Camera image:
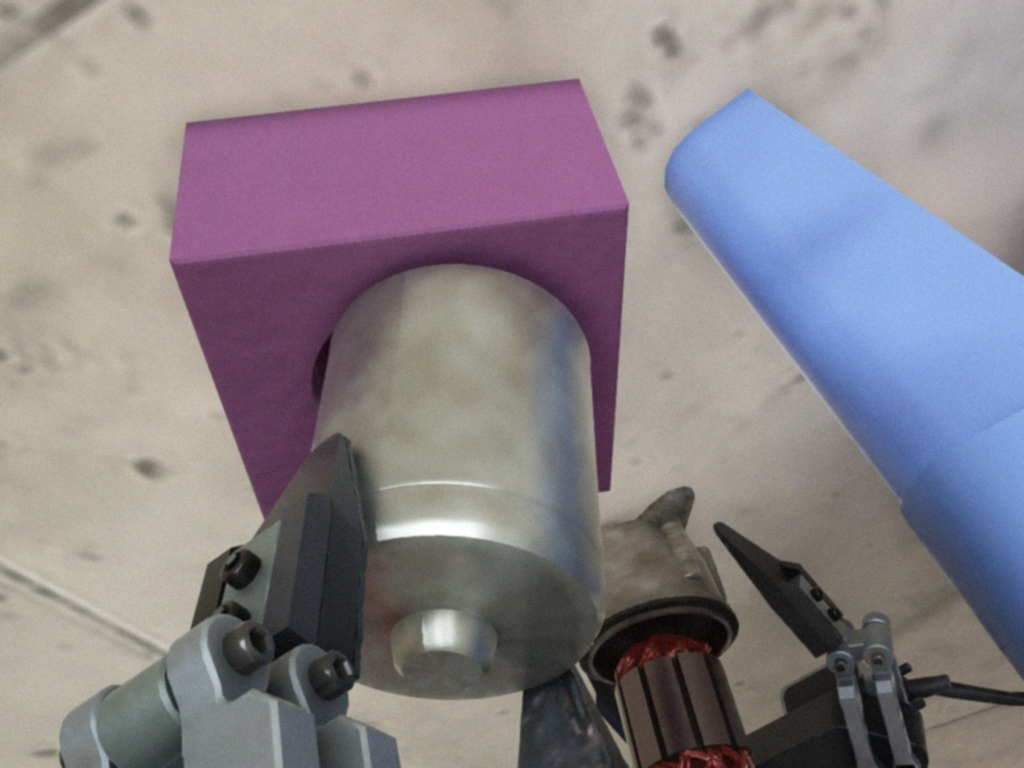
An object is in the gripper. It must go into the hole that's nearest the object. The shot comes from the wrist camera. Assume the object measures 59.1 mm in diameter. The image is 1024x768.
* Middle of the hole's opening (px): [444, 381]
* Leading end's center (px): [460, 365]
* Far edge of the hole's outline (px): [458, 463]
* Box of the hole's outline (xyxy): [311, 281, 572, 465]
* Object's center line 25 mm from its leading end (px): [455, 448]
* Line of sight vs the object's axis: 44.1°
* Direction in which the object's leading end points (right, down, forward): [0.00, -0.71, 0.71]
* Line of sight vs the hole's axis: 46.2°
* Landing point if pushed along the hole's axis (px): [457, 350]
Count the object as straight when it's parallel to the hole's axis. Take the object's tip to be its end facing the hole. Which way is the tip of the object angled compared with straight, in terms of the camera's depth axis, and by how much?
Away from the camera, 2.0°
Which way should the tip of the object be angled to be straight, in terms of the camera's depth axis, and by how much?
Toward the camera, 2.0°
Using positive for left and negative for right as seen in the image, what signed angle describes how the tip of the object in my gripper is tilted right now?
-9.2°
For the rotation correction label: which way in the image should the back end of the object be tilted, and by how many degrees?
Right, 9.2°
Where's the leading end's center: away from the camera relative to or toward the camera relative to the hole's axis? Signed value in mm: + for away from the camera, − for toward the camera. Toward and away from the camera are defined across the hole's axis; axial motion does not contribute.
-9.8
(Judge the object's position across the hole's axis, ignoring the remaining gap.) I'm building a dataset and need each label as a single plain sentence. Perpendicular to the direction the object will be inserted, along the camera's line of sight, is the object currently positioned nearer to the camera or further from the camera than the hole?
It is positioned nearer to the camera.
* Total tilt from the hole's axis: 9.4°
